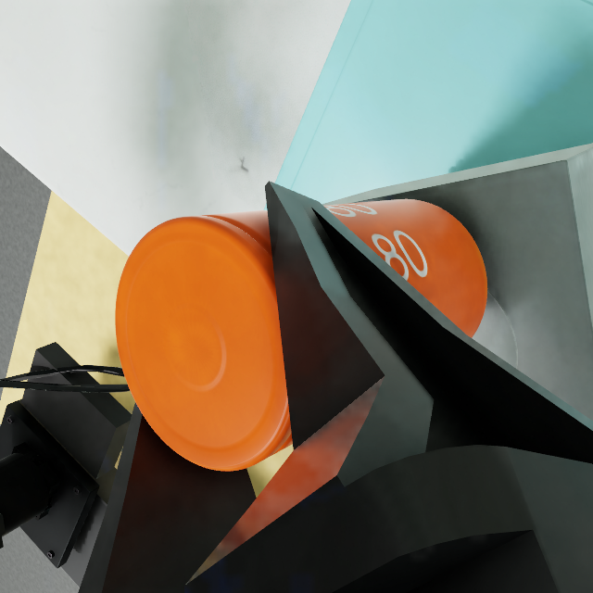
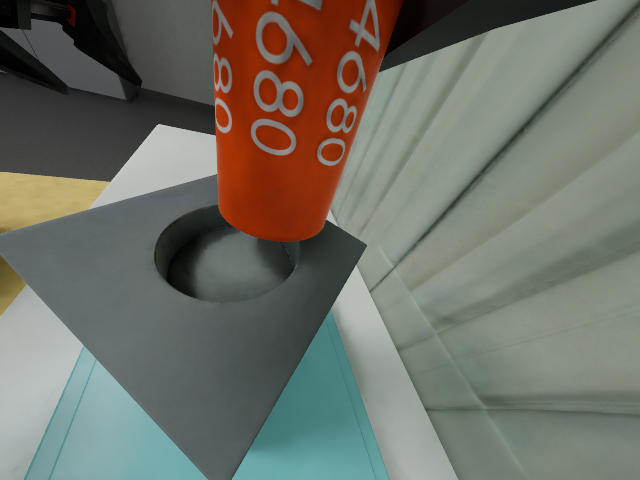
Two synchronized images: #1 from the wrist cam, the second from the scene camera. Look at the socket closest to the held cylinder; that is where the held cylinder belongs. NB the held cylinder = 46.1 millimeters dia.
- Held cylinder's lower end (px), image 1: (407, 283)
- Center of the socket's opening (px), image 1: (426, 347)
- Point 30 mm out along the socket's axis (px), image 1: (383, 385)
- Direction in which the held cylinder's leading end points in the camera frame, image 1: [0.61, -0.16, 0.78]
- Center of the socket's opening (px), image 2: (237, 242)
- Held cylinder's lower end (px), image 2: (275, 210)
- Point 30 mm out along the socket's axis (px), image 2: (237, 174)
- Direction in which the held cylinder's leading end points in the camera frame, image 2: [-0.28, 0.77, 0.57]
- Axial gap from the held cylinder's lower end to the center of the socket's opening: 7 mm
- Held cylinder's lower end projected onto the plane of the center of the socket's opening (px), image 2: (273, 222)
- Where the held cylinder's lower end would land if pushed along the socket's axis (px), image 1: (416, 277)
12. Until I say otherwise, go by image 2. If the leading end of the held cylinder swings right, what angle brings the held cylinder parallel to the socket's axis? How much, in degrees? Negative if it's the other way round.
0
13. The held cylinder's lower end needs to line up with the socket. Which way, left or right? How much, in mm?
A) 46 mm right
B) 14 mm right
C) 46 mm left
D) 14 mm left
D
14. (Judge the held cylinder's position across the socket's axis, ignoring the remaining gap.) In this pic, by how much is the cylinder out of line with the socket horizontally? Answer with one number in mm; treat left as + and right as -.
-14 mm
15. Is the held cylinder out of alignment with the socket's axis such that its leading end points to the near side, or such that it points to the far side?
Near side
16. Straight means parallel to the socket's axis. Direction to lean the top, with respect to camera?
Toward the camera.
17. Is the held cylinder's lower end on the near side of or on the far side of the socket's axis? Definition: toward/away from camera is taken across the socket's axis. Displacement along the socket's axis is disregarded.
Far side
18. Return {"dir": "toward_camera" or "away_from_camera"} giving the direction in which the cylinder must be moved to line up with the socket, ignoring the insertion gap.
{"dir": "toward_camera"}
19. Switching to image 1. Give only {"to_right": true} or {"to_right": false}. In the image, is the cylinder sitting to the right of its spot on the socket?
{"to_right": false}
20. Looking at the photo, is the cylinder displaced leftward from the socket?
Yes
